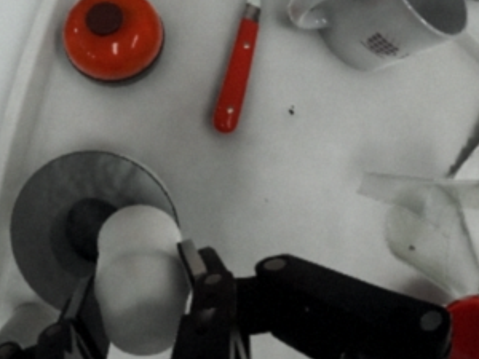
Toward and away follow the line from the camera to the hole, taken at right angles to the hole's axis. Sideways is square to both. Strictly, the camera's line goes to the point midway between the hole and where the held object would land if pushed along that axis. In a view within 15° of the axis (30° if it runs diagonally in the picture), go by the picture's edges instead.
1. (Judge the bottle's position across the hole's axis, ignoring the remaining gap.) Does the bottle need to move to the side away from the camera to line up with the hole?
Yes

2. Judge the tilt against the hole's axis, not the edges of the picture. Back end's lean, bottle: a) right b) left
a

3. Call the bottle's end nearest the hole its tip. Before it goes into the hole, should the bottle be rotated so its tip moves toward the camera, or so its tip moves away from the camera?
It should be rotated so its tip moves away from the camera.

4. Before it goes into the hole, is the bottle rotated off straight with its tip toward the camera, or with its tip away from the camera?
It's rotated with its tip toward the camera.

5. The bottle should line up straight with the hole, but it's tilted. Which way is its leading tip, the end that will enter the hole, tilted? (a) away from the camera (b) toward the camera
b

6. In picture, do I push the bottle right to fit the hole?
No
